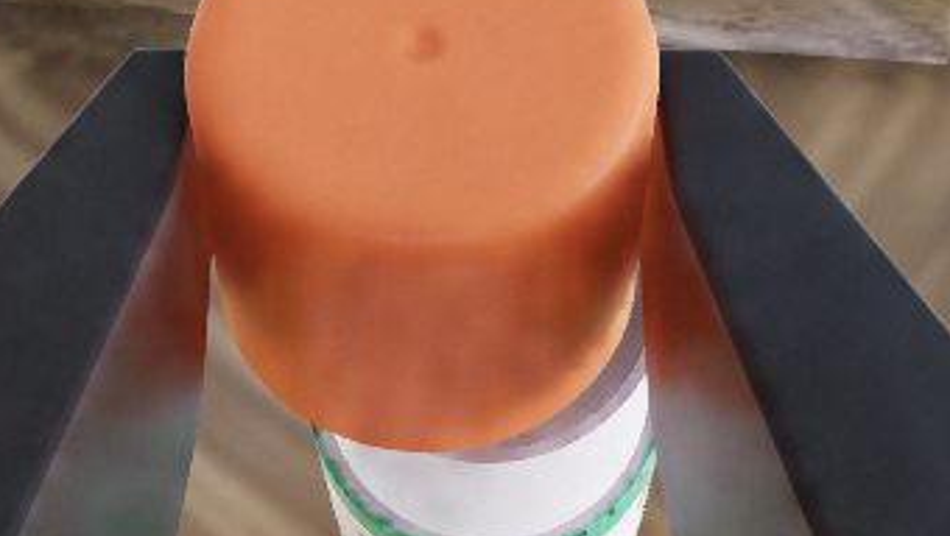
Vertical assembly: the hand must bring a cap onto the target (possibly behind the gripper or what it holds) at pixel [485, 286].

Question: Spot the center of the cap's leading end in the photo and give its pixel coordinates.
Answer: [426, 262]
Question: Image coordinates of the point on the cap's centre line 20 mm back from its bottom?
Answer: [421, 75]
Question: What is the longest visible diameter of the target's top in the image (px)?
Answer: 364 px
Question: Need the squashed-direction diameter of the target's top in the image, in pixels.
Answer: 340 px
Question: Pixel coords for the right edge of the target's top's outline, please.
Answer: [667, 278]
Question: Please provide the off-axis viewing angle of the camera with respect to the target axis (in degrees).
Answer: 21 degrees
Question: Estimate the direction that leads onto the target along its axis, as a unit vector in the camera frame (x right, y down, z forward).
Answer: [0.05, 0.47, 0.88]
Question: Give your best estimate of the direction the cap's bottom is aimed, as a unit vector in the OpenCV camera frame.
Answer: [0.03, 0.60, 0.80]
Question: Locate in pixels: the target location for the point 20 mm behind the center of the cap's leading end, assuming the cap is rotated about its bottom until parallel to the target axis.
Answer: [415, 126]
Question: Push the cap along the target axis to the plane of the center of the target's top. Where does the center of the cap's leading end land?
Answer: [428, 280]
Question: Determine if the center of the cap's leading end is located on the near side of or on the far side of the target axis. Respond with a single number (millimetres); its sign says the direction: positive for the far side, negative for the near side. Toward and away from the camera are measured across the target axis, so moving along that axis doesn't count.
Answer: 1
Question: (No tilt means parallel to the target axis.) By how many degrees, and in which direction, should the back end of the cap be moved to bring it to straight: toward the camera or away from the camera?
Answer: 9°, toward the camera
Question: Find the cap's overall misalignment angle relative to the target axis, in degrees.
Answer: 9 degrees
